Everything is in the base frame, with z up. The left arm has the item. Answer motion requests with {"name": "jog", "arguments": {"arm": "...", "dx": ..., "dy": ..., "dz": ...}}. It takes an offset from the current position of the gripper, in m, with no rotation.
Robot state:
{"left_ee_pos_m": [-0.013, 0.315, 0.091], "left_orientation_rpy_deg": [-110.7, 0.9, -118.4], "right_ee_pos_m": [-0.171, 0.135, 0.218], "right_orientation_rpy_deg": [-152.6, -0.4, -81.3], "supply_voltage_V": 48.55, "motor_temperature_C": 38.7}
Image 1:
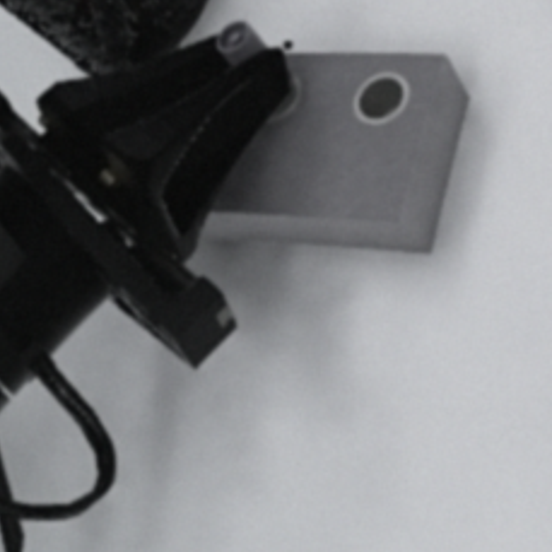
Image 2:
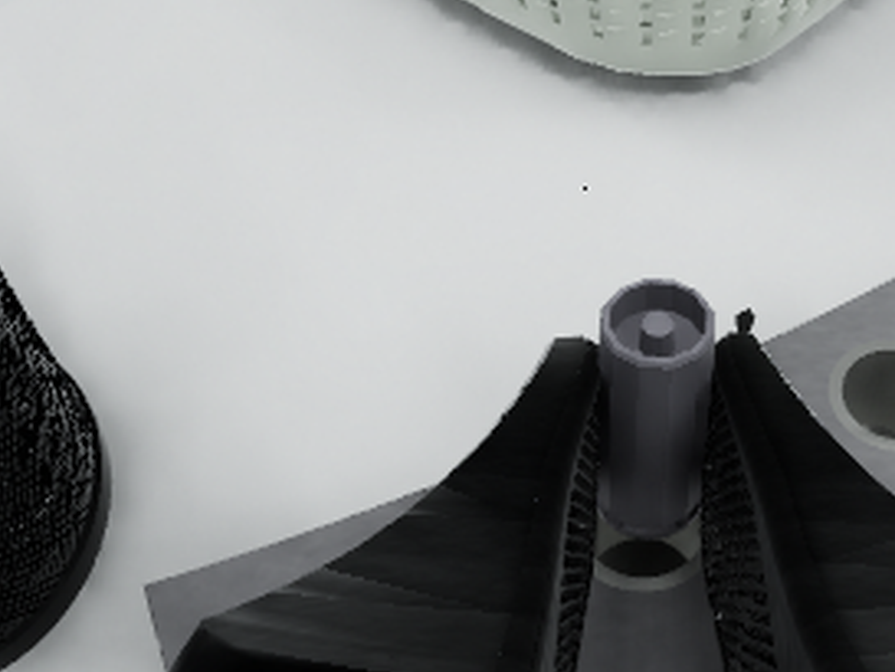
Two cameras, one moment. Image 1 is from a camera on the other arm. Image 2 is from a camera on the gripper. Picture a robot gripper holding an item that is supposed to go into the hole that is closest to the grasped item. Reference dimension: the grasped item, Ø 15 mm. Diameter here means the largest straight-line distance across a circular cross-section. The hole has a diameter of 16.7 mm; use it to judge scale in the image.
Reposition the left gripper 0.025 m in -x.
{"name": "jog", "arguments": {"arm": "left", "dx": -0.025, "dy": 0.000, "dz": 0.000}}
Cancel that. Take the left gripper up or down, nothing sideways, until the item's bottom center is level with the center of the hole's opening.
{"name": "jog", "arguments": {"arm": "left", "dx": 0.000, "dy": 0.000, "dz": -0.005}}
